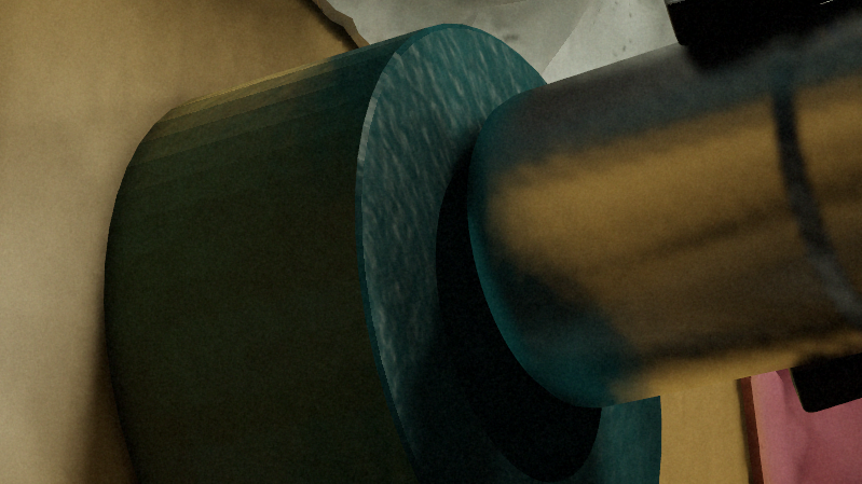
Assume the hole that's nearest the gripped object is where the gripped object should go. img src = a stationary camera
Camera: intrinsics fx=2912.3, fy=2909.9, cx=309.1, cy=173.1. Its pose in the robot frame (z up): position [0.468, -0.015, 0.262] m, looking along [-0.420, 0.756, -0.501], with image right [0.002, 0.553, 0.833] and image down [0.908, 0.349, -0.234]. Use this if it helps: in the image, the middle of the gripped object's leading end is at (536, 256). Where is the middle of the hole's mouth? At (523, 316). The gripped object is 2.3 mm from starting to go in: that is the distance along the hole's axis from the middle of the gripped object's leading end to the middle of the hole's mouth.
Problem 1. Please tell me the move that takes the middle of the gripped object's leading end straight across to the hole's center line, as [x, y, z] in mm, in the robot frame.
[10.6, -1.2, 0.0]
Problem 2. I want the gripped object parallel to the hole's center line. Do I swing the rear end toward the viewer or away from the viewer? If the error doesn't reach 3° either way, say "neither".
neither
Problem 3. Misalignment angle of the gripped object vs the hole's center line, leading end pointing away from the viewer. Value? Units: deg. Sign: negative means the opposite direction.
0
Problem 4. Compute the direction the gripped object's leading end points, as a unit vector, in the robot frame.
[0.01, 0.00, -1.00]
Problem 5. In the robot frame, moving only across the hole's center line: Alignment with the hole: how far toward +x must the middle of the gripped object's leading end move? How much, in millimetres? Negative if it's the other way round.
10.6
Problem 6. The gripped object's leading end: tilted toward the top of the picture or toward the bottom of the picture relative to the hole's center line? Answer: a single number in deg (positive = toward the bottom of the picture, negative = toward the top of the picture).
1
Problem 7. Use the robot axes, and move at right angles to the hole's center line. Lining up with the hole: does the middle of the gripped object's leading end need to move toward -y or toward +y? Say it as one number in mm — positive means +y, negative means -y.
-1.2
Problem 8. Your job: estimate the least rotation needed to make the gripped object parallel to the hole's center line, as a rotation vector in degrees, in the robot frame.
[0, 1, 0]
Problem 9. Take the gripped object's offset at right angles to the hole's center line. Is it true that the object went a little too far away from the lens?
Yes
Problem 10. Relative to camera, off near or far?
Far
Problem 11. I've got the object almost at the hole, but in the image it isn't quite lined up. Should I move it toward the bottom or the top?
bottom
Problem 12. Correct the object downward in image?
Yes
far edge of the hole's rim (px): (592, 298)
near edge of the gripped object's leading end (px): (470, 271)
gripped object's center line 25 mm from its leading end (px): (672, 220)
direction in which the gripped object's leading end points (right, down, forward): [-0.83, 0.25, 0.49]
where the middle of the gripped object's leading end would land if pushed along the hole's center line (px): (524, 259)
